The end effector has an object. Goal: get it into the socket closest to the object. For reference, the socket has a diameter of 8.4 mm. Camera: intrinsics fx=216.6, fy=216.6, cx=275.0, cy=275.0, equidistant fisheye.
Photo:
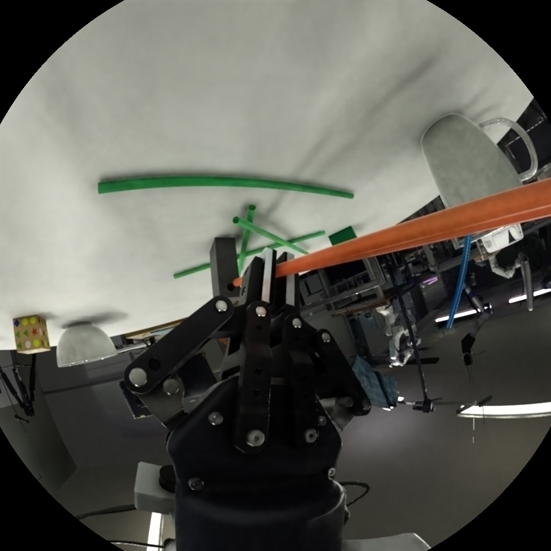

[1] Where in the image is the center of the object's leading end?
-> [236, 282]
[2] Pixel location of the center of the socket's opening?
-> [230, 287]
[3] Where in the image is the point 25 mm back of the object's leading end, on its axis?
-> [244, 280]
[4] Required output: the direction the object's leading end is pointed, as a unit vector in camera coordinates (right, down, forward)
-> [-0.43, 0.10, 0.90]
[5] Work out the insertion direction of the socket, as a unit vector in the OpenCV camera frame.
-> [-0.41, 0.31, 0.86]
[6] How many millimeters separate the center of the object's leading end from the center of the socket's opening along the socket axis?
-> Hard to tell from this far: roughly 0 to 21 mm. A closer look would help.
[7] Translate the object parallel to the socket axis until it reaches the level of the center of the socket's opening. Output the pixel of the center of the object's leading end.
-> [233, 286]
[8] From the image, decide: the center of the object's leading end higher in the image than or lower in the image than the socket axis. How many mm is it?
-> Higher, 1.5 mm
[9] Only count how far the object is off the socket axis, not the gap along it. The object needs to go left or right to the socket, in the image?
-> Left
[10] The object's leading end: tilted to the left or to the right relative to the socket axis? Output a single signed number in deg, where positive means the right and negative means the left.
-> -2
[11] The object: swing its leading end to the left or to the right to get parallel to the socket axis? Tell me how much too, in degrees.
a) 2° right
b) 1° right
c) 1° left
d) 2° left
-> a
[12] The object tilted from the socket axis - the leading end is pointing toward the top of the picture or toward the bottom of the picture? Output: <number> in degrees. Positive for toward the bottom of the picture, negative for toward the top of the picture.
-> -12
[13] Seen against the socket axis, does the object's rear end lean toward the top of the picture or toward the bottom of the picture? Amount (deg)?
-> Down, 12°
